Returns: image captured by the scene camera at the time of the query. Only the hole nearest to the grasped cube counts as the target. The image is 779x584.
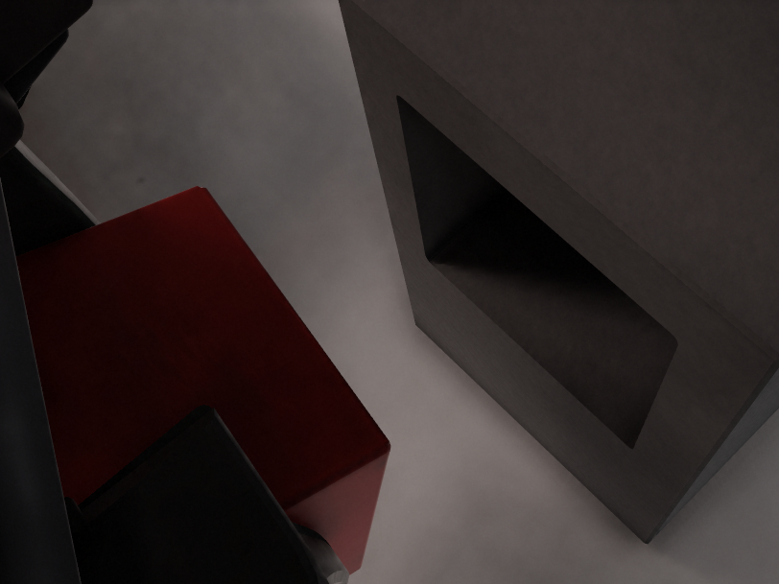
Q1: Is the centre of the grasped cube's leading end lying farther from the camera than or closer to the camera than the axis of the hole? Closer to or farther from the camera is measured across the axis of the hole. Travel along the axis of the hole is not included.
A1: Farther

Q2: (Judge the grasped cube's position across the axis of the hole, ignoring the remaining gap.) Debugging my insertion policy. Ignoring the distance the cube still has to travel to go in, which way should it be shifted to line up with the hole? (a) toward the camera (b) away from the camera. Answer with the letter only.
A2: a

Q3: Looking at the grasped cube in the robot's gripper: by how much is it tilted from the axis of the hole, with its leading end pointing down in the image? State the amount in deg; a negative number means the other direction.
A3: 13

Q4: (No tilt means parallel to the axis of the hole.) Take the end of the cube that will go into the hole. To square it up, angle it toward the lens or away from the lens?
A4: Toward the lens

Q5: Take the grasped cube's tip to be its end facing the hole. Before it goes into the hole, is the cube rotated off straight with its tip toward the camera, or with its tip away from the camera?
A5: It's rotated with its tip away from the camera.
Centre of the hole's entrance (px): [527, 291]
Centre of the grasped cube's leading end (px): [290, 390]
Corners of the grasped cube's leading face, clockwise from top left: [203, 179], [395, 444], [364, 567], [217, 352]
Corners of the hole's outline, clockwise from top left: [395, 92], [680, 340], [632, 450], [426, 259]
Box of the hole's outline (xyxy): [395, 92, 680, 450]
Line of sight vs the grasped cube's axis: 75 deg
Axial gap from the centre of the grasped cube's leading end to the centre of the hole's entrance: 35.7 mm
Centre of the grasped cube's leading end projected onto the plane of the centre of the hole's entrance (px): [453, 245]
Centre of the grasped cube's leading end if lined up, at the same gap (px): [355, 450]
